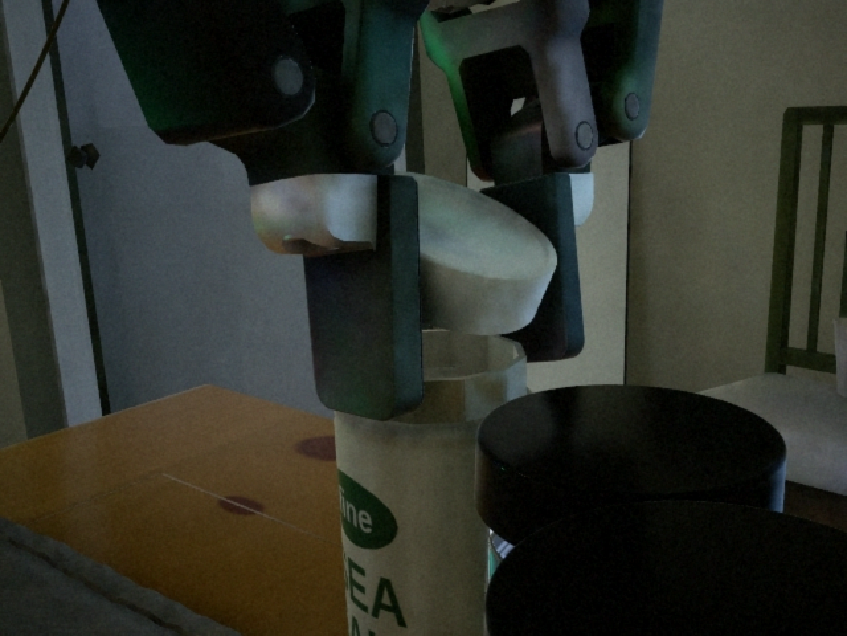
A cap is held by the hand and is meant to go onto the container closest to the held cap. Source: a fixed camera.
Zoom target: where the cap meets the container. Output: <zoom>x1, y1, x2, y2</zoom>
<zoom>290, 130, 610, 450</zoom>
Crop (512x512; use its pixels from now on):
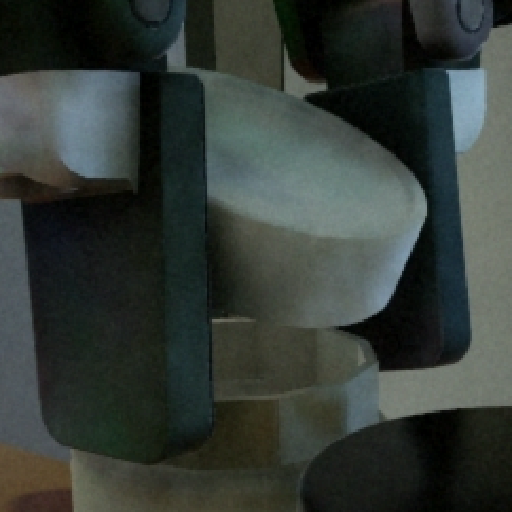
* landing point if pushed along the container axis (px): (232, 355)

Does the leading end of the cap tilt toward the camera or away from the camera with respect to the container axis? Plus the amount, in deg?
away, 15°
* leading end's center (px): (228, 230)
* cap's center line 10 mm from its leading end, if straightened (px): (226, 147)

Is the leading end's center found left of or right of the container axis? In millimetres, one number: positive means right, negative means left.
0.2
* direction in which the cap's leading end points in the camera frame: [-0.31, 0.83, 0.46]
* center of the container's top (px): (230, 355)

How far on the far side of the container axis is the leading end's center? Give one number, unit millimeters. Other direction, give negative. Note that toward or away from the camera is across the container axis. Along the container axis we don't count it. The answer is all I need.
0.0

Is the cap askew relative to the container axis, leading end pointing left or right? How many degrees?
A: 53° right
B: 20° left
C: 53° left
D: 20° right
B

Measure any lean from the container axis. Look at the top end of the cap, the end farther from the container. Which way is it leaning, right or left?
Right
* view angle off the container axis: 74°
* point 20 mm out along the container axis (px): (225, 193)
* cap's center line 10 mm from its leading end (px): (255, 157)
